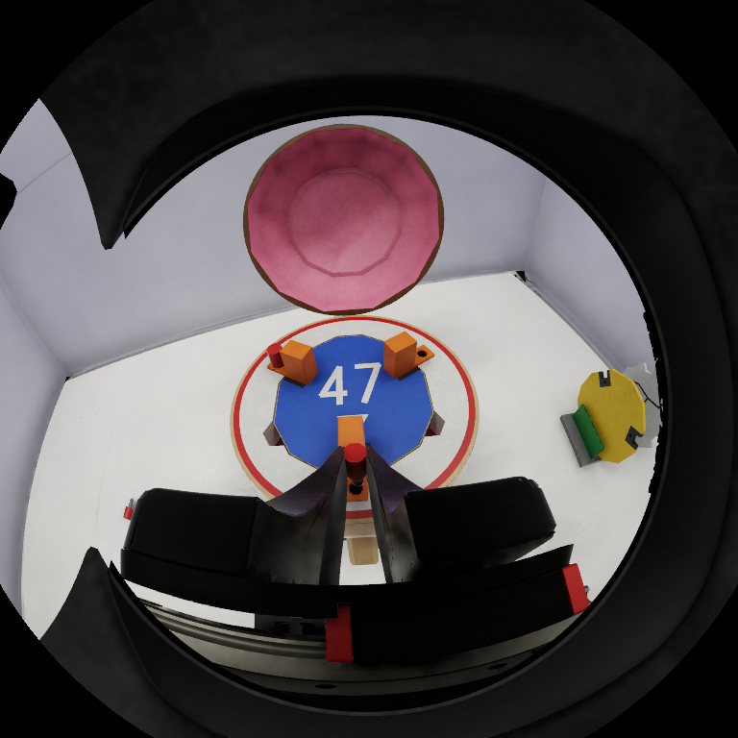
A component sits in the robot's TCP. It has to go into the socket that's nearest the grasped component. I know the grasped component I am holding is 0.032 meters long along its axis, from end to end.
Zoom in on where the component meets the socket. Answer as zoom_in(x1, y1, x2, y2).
zoom_in(320, 420, 420, 520)
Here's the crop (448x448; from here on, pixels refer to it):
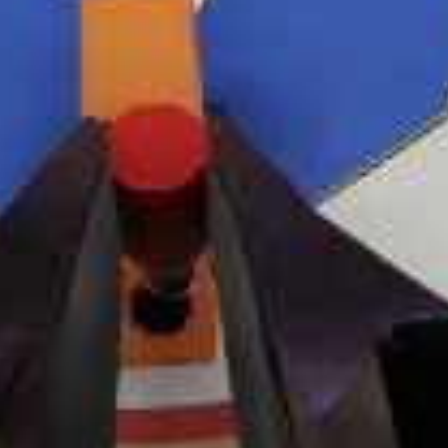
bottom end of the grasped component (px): (173, 293)
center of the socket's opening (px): (159, 303)
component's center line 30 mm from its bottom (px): (155, 153)
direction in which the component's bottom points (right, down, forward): [0.04, 0.81, 0.59]
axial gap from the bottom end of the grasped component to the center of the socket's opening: 4.8 mm
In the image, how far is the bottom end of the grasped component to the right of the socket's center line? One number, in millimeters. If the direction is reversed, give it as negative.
2.1
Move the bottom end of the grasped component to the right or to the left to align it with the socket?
left
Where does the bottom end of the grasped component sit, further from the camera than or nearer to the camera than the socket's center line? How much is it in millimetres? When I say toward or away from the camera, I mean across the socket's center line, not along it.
nearer, 0.7 mm
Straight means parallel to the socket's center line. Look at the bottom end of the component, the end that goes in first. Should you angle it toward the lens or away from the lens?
away
